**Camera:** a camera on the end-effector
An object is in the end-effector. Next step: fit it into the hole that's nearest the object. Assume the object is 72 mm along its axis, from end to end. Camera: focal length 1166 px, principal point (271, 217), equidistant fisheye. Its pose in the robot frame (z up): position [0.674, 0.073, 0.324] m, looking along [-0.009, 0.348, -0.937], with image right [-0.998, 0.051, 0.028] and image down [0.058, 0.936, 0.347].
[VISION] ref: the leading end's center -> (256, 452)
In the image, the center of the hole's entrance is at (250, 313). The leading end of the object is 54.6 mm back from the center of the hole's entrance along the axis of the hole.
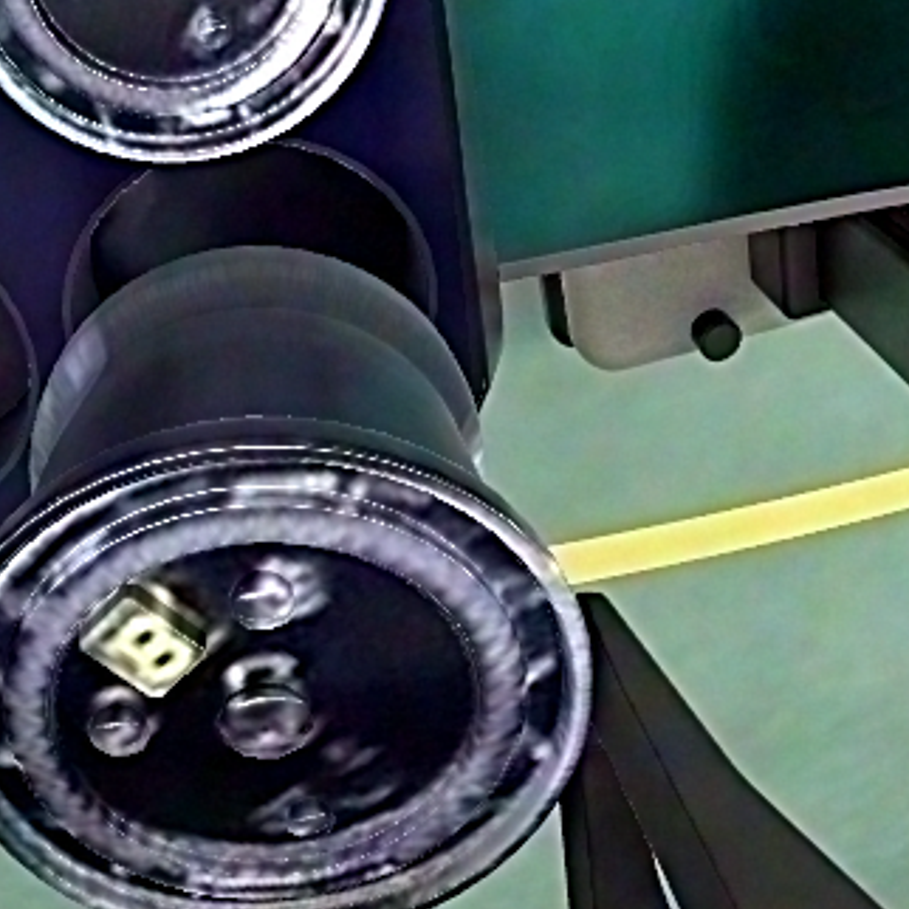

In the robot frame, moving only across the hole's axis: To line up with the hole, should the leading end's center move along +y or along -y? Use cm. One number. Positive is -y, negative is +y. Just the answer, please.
-0.04
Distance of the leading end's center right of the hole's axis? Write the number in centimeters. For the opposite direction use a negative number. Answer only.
0.04
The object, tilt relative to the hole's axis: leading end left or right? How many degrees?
0.0 degrees
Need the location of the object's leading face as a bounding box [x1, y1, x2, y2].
[41, 243, 472, 631]
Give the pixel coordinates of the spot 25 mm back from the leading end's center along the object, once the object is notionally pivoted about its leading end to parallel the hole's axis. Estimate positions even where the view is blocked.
(259, 544)
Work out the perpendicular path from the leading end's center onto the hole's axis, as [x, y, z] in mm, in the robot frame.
[0.4, 0.4, 0.0]
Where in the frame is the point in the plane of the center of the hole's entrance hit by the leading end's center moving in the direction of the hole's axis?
(252, 311)
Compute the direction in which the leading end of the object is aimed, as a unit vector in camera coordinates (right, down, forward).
[-0.03, -0.24, 0.97]
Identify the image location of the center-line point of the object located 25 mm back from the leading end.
(259, 528)
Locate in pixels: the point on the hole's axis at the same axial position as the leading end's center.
(254, 455)
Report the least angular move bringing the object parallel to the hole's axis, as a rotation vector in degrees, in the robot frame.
[-6, 0, 0]
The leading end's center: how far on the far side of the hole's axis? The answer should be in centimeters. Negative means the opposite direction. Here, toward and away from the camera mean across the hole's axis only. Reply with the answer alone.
-0.04
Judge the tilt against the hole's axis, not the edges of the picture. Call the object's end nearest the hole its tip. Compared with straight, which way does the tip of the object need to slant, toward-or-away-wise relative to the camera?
Toward the camera
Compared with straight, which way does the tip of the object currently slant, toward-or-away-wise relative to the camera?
Away from the camera
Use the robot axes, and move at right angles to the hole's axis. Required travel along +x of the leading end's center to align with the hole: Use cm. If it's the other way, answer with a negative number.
0.04
